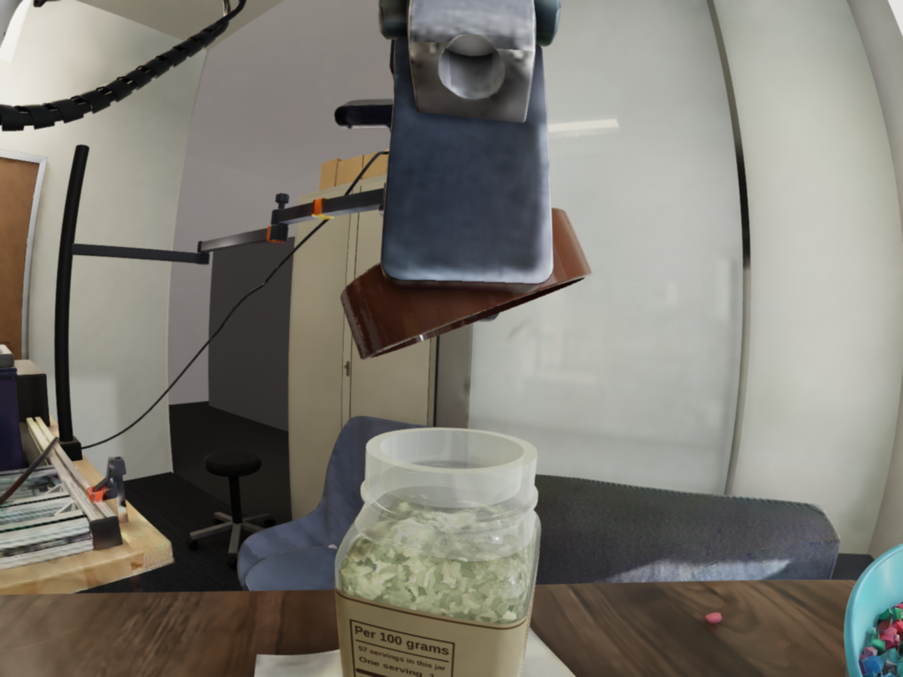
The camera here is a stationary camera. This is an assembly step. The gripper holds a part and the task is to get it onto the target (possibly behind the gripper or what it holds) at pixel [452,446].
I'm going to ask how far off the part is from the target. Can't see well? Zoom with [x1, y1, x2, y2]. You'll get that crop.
[190, 150, 710, 670]
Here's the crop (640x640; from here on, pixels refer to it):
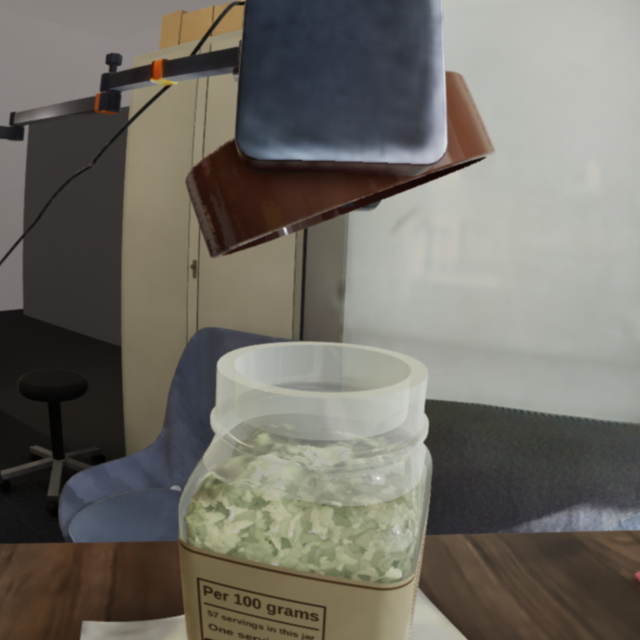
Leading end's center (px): (354, 207)
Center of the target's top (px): (322, 365)
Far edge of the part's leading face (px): (352, 211)
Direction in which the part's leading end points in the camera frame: [0.35, 0.94, 0.00]
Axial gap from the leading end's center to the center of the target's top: 28 mm
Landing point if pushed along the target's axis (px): (345, 390)
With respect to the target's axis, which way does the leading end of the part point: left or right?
Right
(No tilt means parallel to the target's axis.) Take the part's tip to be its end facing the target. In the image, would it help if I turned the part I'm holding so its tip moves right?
No
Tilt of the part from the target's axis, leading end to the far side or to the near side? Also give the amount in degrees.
Near side, 1 deg
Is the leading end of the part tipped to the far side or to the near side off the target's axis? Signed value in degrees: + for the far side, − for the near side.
-1
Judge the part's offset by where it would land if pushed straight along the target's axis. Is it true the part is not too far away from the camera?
Yes
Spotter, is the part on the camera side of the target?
Yes
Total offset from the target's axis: 15 mm
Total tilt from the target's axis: 23 deg
